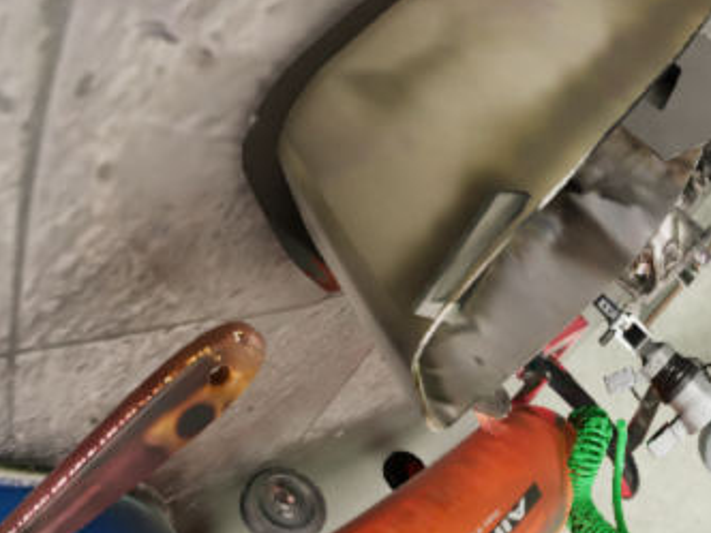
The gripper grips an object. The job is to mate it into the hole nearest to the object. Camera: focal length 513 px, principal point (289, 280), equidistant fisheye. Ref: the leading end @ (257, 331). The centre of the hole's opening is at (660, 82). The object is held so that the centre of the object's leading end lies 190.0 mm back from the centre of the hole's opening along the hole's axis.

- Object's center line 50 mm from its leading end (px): (94, 476)
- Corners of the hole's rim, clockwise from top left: (657, 50), (682, 68), (662, 112), (638, 95)
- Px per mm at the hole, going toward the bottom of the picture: 2.4
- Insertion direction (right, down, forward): [0.84, -0.49, 0.25]
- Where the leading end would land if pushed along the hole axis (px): (659, 82)
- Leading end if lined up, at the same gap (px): (258, 332)
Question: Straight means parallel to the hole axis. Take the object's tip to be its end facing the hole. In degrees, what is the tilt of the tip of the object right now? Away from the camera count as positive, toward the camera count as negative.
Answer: -3.6°
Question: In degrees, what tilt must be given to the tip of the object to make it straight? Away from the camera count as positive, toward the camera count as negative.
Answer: +3.6°
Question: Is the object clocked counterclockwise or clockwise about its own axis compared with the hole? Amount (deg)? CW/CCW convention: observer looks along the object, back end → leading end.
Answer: Counterclockwise, 22.0°
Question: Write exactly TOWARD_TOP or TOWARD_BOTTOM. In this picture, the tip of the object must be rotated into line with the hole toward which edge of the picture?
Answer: TOWARD_BOTTOM
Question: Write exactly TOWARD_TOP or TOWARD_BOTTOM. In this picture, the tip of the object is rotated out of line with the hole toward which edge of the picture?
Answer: TOWARD_TOP
